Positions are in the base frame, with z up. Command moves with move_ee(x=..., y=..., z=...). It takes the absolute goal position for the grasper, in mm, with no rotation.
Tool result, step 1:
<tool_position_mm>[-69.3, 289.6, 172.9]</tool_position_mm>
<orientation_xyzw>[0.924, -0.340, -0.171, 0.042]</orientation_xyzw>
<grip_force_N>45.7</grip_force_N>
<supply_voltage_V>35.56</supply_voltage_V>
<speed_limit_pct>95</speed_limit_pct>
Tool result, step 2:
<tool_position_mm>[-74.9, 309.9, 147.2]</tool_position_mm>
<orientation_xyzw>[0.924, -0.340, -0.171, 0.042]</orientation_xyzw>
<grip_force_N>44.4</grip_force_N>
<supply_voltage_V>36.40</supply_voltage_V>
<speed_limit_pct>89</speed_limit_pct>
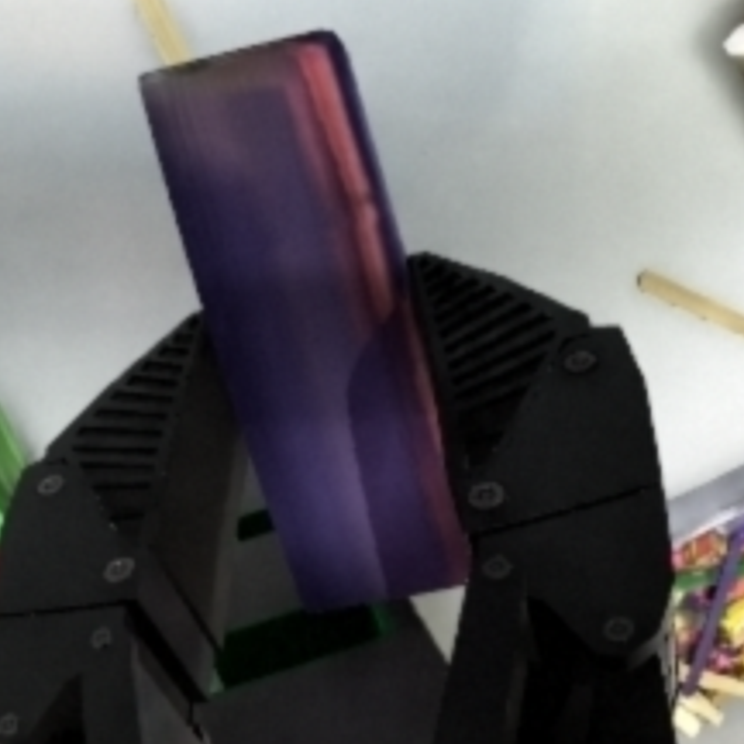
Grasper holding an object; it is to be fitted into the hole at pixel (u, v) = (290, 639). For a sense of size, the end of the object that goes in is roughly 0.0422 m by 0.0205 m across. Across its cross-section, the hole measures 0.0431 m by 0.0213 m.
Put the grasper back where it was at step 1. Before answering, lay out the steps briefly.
Now at [-74.9, 309.9, 147.2]
Move by [5.6, -20.3, 25.7]
x: -74.9 + 5.6 = -69.3
y: 309.9 - 20.3 = 289.6
z: 147.2 + 25.7 = 172.9
So: move_ee(x=-69.3, y=289.6, z=172.9)
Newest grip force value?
44.4 N
